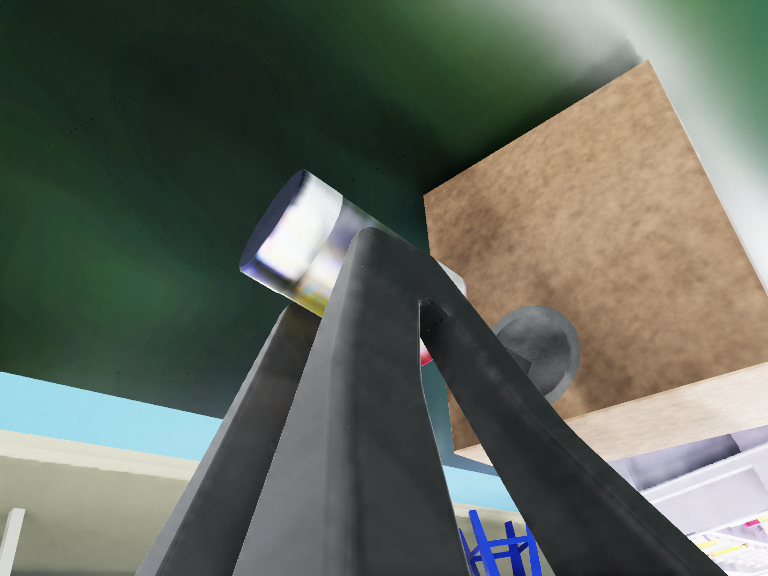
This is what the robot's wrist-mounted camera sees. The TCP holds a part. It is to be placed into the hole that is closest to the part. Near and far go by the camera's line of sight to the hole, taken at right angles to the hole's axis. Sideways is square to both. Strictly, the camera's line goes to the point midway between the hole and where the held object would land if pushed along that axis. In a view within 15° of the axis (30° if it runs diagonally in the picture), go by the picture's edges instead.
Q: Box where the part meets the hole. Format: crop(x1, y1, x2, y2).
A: crop(220, 90, 670, 540)
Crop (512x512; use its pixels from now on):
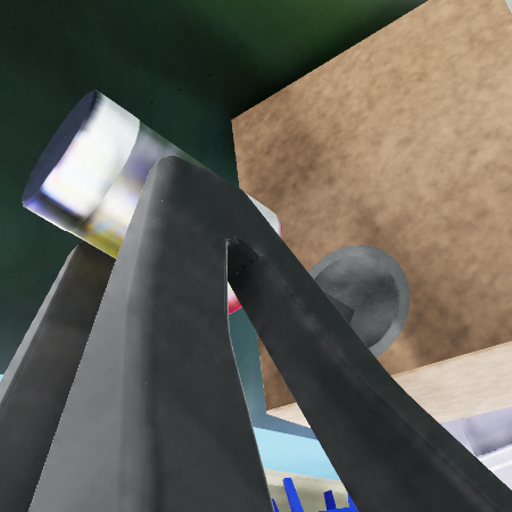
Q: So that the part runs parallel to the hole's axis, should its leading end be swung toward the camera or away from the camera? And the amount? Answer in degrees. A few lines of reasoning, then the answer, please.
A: If it were straight, the part would be seen about 43° from end-on
It's seen about 62° from end-on
Its tail end leans 62 - 43 = 19° away from the camera, so its leading end points toward the camera
=> away, 19°
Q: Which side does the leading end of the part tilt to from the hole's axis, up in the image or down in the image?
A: down
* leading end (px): (242, 263)
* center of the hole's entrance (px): (348, 303)
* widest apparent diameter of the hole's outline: 103 px
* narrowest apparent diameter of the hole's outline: 89 px
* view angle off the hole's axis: 34°
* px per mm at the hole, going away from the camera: 4.6
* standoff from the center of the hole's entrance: 30.8 mm
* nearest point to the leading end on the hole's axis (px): (252, 245)
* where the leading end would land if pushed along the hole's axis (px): (340, 319)
